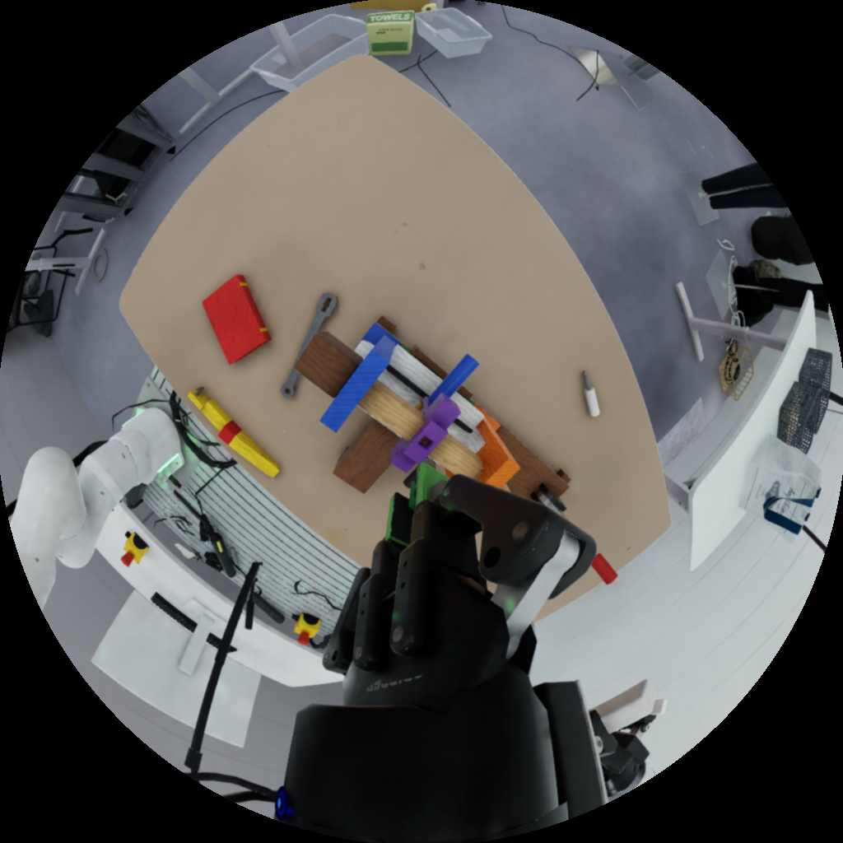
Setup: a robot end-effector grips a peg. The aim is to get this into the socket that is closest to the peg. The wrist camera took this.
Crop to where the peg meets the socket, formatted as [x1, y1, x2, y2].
[370, 400, 470, 500]
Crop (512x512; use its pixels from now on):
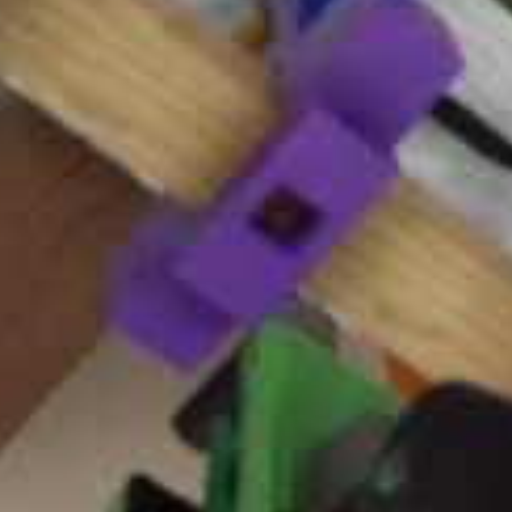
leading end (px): (297, 315)
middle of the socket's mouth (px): (284, 222)
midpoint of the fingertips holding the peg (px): (266, 447)
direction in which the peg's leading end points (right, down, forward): [0.03, -0.38, 0.92]
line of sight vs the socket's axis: 26 degrees
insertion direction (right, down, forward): [-0.05, -0.36, 0.93]
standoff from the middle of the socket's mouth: 30 mm
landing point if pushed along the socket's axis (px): (284, 220)

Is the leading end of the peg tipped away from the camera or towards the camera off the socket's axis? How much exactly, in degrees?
Can't tell exactly from this view: probably between 22 degrees towards and 18 degrees away. A closer look or another angle would help.

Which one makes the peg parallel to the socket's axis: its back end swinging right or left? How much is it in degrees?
Unclear from this view: somewhere between 8 degrees left and 27 degrees right. A closer look or another angle would help.

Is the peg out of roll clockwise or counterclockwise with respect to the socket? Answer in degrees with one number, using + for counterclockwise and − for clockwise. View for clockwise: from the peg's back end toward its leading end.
-12

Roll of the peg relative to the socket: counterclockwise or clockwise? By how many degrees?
clockwise, 12 degrees
